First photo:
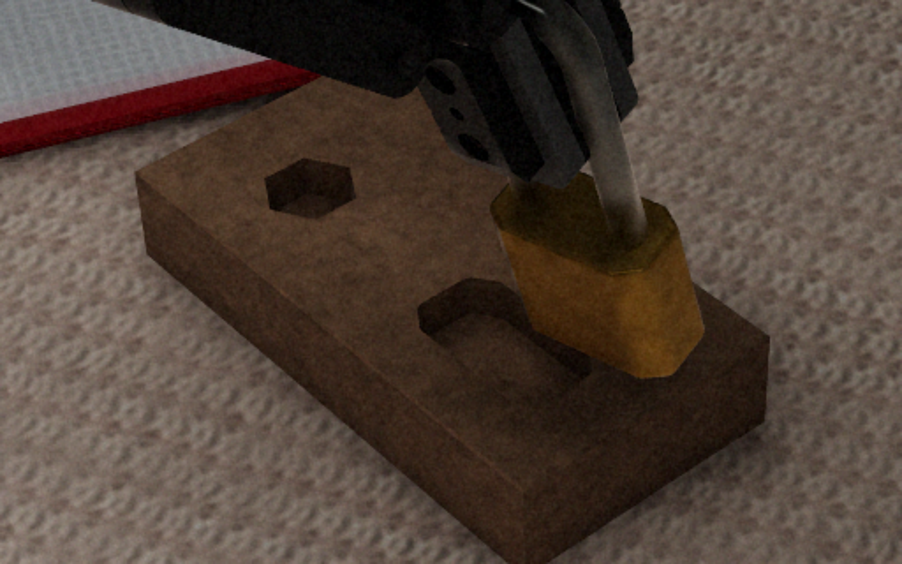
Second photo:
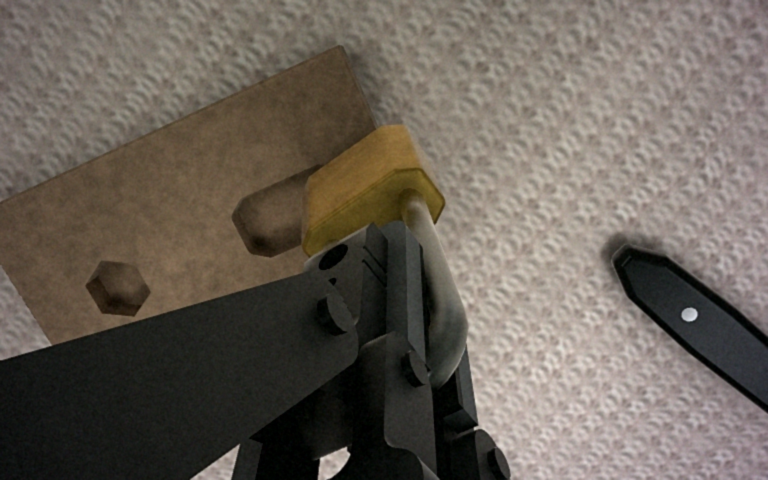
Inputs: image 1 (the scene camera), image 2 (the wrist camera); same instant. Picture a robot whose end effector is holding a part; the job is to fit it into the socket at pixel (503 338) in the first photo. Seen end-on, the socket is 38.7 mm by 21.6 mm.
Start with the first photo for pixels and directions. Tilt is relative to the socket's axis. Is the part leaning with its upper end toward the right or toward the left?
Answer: Its upper end is leaning toward the left.
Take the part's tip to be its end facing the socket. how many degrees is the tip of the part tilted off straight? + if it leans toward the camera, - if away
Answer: -9°
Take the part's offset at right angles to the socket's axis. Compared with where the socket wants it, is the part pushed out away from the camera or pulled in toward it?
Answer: Pulled in
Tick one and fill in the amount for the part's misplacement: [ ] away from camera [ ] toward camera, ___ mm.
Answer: Toward camera, 17.2 mm
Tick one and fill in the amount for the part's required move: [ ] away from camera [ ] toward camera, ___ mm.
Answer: Away from camera, 17.2 mm
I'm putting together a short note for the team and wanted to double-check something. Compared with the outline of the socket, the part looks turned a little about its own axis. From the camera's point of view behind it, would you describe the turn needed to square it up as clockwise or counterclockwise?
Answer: Clockwise
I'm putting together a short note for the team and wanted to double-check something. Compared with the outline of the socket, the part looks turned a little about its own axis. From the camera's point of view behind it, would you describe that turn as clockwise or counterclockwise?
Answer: Counterclockwise
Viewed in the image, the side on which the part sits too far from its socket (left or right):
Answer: Right
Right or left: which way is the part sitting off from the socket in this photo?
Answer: right
